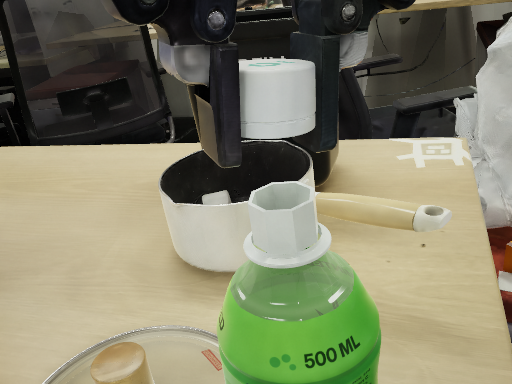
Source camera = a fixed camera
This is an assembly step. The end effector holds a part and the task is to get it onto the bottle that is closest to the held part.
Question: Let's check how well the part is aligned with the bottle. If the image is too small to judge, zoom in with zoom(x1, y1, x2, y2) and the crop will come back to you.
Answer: zoom(160, 0, 400, 240)
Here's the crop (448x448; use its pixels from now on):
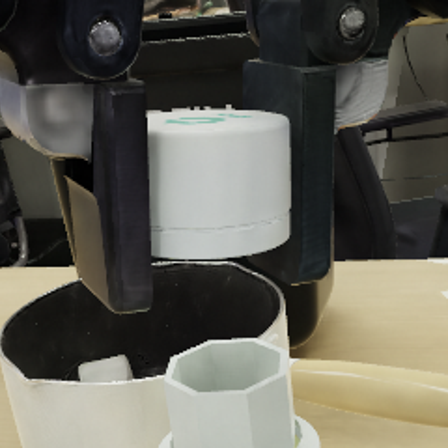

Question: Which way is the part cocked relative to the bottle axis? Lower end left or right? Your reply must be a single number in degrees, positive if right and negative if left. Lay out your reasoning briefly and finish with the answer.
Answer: Lower end at [205, 238]
20 mm back along its center line: [202, 122]
If it were straight, that would be at [191, 125]
The difference has a component of 11.3 px right
At about 5.94 px/mm, that's 11.3 / 5.94 = 1.9 mm
Its back end leans asin(1.9 / 20) = 5° that way, so its lower end points left
So: -5

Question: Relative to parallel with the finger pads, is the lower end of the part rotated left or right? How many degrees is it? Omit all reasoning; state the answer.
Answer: 0°

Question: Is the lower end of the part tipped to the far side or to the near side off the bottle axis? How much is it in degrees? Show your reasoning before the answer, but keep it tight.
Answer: If it were straight, the part would be seen about 71° from end-on
It's seen about 77° from end-on
Its back end leans 77 - 71 = 6° to the far side, so its lower end points to the near side
So: 6° to the near side

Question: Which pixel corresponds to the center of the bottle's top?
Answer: [225, 365]

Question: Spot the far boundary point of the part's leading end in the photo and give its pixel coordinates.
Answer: [202, 220]

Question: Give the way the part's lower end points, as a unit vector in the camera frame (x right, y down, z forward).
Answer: [0.04, 0.93, 0.36]

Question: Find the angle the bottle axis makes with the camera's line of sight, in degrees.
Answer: 63

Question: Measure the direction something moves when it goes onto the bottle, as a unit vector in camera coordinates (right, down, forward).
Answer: [0.13, 0.89, 0.44]

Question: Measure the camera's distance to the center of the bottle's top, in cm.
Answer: 17.5 cm

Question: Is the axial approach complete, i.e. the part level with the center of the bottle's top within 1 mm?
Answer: no

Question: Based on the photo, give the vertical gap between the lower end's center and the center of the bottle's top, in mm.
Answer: 25.5

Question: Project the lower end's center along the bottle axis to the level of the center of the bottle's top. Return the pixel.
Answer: [221, 366]
